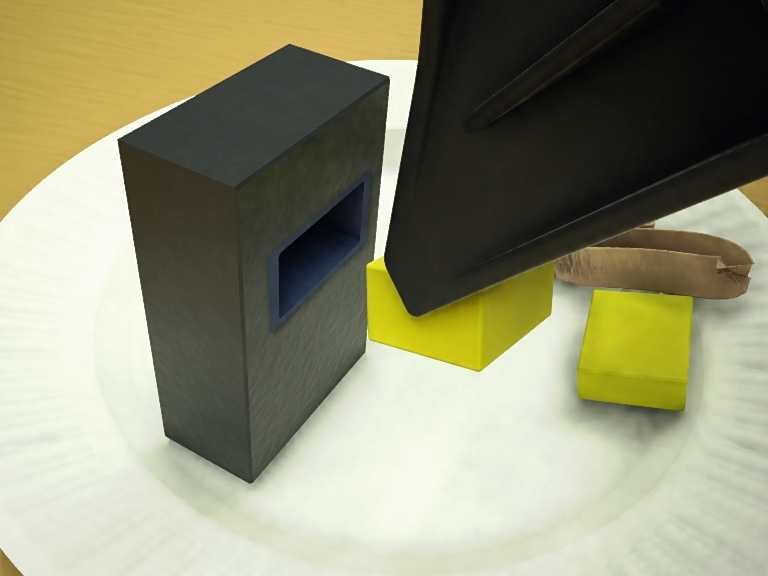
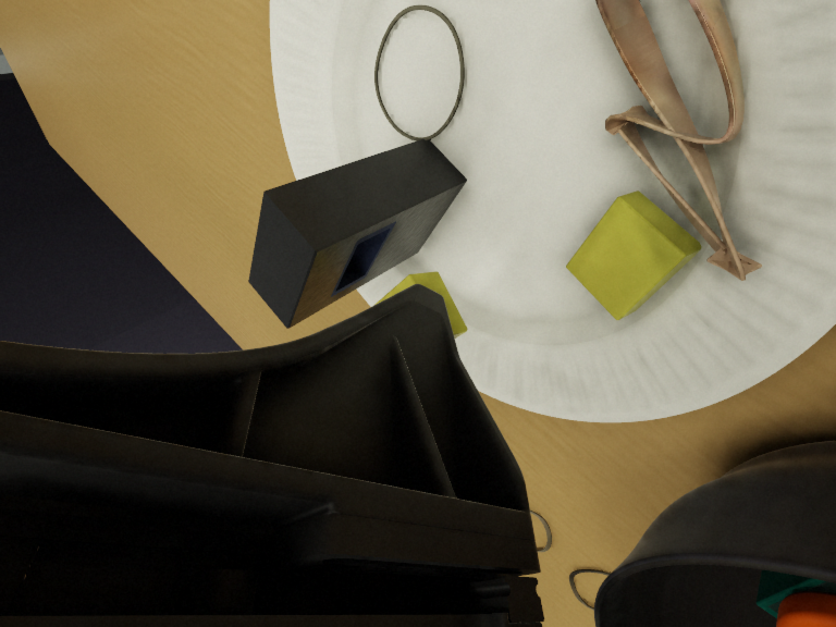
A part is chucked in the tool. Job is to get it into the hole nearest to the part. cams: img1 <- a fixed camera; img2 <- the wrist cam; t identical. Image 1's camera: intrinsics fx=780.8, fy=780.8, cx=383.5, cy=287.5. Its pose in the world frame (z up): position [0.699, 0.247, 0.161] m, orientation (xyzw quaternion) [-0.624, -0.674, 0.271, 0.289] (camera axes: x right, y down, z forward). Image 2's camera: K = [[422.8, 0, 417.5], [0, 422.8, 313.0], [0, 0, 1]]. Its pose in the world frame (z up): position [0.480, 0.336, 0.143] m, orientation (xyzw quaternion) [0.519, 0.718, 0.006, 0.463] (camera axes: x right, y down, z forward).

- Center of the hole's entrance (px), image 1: [323, 247]
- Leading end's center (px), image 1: [410, 278]
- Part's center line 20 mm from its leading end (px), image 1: [497, 298]
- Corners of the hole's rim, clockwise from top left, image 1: [278, 254], [364, 180], [359, 242], [279, 320]
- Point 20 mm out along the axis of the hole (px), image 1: [406, 283]
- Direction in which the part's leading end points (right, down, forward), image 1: [-0.82, -0.20, 0.54]
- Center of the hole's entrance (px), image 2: [361, 261]
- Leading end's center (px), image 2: [398, 293]
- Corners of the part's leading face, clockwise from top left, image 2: [361, 315], [409, 273], [438, 270], [390, 309]
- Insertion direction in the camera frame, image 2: [-0.66, -0.74, 0.12]
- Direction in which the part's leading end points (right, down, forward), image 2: [-0.43, -0.87, 0.22]
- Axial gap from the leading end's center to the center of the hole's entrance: 19 mm
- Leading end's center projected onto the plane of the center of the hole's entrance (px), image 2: [366, 255]
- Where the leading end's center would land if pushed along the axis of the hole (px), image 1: [330, 245]
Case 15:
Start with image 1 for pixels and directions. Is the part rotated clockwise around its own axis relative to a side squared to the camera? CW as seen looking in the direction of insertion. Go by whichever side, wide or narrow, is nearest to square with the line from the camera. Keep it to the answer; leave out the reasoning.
No
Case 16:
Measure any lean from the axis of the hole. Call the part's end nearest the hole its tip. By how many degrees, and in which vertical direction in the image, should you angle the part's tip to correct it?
8° up
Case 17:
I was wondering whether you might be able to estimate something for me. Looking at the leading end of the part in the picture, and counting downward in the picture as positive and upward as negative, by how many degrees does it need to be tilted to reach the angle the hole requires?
-8°
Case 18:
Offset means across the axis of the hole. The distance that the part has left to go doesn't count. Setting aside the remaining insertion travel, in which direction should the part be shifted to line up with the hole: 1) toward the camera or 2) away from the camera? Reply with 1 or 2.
1
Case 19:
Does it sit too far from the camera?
Yes.
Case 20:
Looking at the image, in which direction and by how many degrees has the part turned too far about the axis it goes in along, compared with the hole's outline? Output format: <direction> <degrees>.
clockwise 13
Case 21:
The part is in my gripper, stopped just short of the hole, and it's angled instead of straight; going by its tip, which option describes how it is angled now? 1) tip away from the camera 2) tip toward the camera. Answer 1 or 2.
1
